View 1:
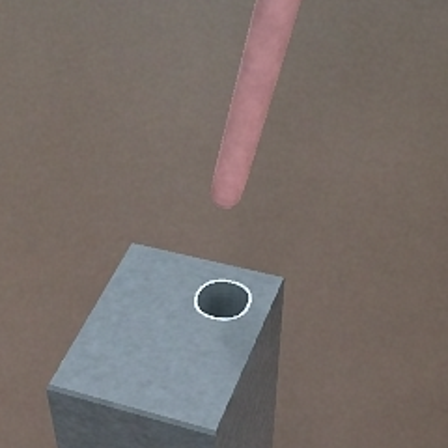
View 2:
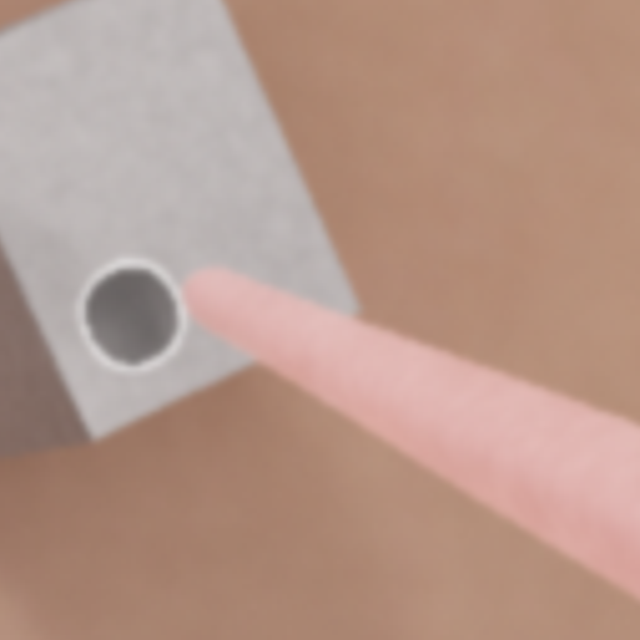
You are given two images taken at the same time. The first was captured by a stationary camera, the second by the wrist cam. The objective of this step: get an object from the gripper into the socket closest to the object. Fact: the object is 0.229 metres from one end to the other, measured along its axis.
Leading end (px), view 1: (222, 205)
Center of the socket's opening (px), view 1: (222, 299)
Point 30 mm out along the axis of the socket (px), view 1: (224, 121)
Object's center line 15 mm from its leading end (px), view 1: (250, 103)
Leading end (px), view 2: (205, 293)
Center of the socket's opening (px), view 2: (132, 315)
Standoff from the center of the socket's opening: 0.017 m
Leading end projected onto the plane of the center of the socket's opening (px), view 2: (132, 313)
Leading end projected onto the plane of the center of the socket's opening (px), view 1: (221, 300)

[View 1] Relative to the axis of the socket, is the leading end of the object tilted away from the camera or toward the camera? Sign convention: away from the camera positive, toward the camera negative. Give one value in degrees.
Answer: -4

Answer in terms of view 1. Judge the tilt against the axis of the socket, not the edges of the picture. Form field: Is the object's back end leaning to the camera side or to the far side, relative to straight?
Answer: The back end leans 4° to the far side.

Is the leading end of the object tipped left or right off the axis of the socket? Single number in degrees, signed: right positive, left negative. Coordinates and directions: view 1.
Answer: -12

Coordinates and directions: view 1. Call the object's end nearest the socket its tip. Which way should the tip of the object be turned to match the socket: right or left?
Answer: Right
